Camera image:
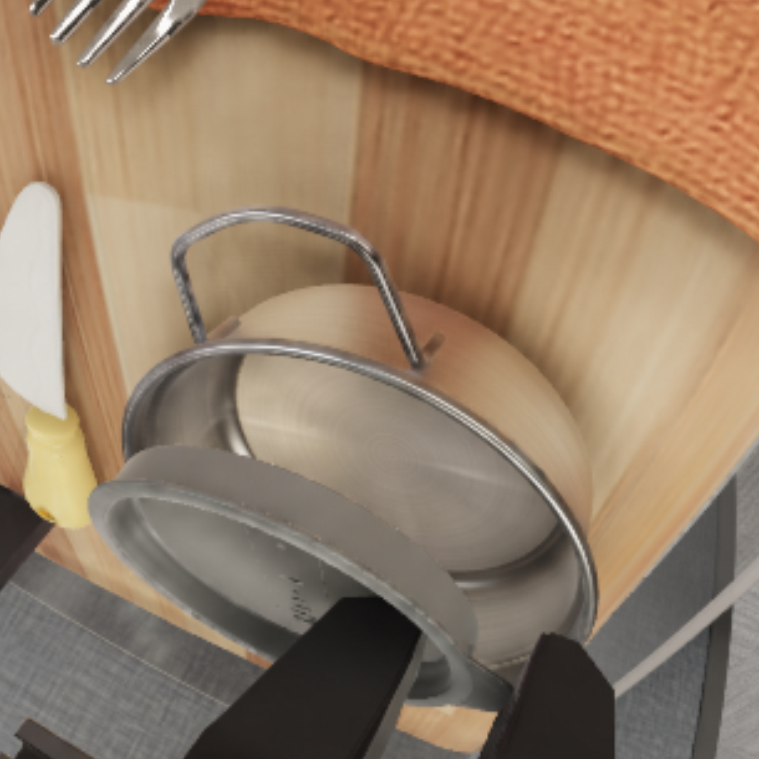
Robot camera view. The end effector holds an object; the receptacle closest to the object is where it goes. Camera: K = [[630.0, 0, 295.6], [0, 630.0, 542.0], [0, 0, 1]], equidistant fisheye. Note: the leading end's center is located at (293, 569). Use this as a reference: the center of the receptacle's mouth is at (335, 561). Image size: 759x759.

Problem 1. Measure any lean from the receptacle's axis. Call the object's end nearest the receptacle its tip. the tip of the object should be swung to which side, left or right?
right

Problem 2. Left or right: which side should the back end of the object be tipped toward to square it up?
Left

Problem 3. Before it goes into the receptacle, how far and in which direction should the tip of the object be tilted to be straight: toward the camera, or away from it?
7° away from the camera

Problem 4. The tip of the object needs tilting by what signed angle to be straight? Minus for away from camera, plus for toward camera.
-7°

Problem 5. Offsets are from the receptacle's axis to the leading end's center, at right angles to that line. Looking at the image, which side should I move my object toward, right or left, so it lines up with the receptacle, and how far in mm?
Right, 5.6 mm

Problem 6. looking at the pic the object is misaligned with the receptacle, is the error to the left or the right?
to the left

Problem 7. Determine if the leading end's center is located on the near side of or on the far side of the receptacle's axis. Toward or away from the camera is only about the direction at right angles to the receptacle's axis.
near side

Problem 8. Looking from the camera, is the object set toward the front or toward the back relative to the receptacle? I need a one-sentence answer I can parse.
It is set toward the front.
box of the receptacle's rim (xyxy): [128, 358, 583, 690]
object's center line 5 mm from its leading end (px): (279, 596)
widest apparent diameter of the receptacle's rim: 496 px
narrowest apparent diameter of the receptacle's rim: 270 px
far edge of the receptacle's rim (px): (287, 639)
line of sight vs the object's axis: 70°
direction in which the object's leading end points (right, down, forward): [0.43, -0.82, 0.38]
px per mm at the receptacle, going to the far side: 2.7
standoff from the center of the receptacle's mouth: 14.1 mm
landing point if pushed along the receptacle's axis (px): (330, 504)
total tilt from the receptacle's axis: 8°
